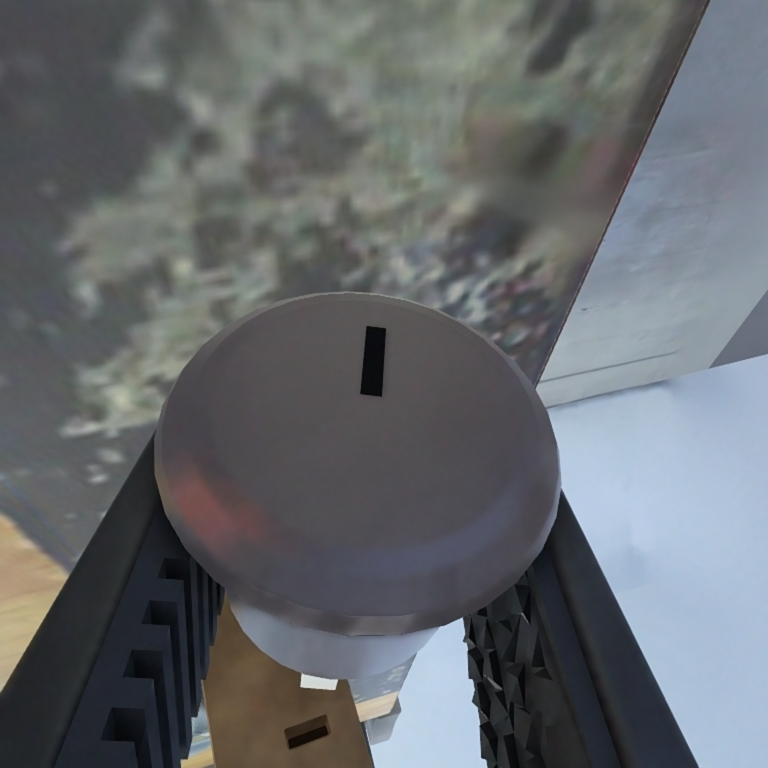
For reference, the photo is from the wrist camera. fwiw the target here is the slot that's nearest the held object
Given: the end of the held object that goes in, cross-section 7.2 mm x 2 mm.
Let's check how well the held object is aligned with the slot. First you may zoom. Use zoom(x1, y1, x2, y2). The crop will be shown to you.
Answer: zoom(230, 548, 450, 768)
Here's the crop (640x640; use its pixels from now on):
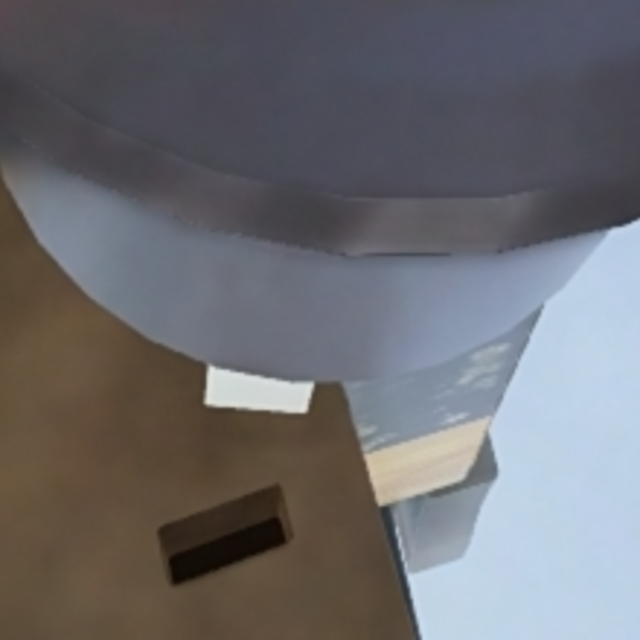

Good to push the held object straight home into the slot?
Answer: Not yet. Tilt the held object's back end 3.0° left and 4.2° down in the image, pivoting on its leading end. Turn it 22.2° counterclockwise, as seen from its back end. Move the held object 1.7 mm left and 8.2 mm down in the image. Then guide it straight in.

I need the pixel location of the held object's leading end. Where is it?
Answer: (257, 394)

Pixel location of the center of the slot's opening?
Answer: (225, 534)

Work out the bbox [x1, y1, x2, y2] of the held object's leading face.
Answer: [204, 375, 309, 414]

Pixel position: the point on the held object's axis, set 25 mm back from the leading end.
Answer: (278, 280)

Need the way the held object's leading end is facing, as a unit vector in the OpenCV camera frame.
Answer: [-0.13, 0.65, 0.75]

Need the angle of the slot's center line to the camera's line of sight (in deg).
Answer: 6.6

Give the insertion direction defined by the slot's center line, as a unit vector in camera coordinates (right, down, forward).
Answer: [-0.08, 0.60, 0.80]

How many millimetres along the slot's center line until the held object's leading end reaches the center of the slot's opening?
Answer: Unclear from nearly end-on: roughly 0 to 6 mm. A look from the side would settle it.

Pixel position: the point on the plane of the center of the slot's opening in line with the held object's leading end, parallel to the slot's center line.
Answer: (257, 404)

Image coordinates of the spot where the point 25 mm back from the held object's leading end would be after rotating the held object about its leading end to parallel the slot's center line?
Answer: (254, 312)

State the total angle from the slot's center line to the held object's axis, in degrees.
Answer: 5.2
